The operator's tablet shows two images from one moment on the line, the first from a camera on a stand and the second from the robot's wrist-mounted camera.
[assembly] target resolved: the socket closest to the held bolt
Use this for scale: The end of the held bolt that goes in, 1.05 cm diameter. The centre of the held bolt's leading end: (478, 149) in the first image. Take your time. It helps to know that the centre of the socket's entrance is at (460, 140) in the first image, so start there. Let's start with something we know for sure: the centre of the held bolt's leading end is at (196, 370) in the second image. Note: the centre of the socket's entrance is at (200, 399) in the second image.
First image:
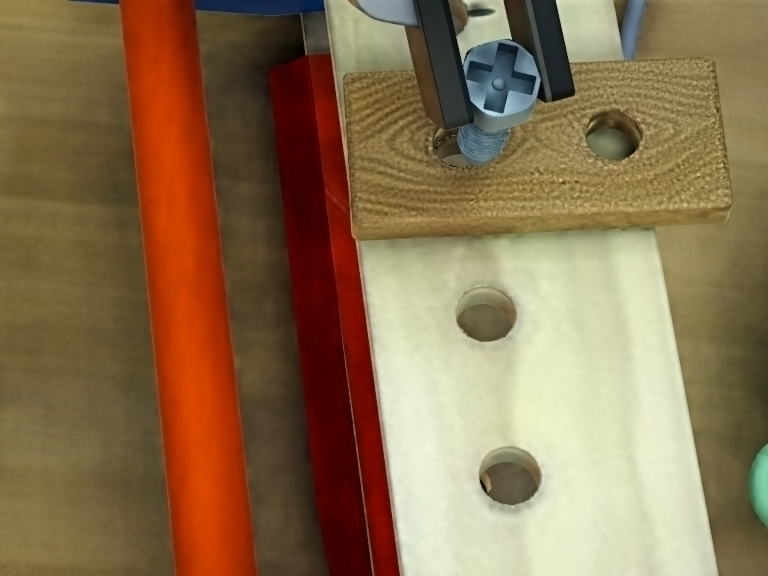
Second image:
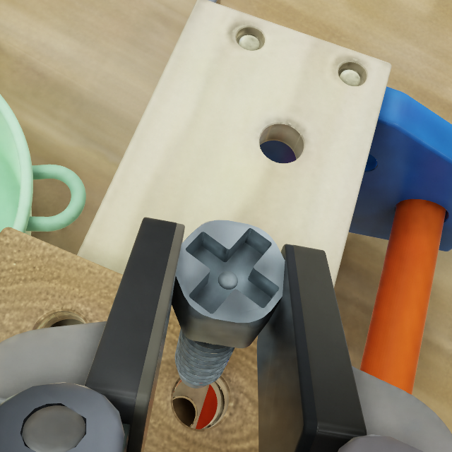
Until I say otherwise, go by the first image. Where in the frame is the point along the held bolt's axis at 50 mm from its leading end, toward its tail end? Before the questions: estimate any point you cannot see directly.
(499, 81)

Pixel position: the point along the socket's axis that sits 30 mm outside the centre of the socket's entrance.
(466, 79)

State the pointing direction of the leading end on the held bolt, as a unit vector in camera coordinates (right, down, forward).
[-0.06, 0.24, 0.97]

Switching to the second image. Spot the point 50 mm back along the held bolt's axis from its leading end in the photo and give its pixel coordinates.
(229, 275)

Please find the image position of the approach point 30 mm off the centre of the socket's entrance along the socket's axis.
(212, 387)

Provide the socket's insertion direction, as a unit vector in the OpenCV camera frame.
[-0.11, 0.37, 0.92]

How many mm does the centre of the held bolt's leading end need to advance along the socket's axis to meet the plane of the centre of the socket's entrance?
5 mm

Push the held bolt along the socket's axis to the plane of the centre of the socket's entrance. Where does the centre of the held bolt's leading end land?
(195, 373)

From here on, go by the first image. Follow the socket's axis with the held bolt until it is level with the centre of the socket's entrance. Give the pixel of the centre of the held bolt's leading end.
(477, 158)

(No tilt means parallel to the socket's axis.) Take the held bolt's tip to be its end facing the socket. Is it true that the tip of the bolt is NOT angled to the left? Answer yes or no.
no

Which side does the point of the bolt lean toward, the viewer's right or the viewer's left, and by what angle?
The viewer's left, 3.2°

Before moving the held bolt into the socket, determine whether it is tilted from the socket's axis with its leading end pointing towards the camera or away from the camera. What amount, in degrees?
Away, 9.6 degrees

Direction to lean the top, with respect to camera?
Away from the camera.

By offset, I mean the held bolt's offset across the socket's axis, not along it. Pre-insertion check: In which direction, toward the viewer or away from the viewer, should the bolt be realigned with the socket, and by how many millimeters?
Away from the viewer, 4 mm
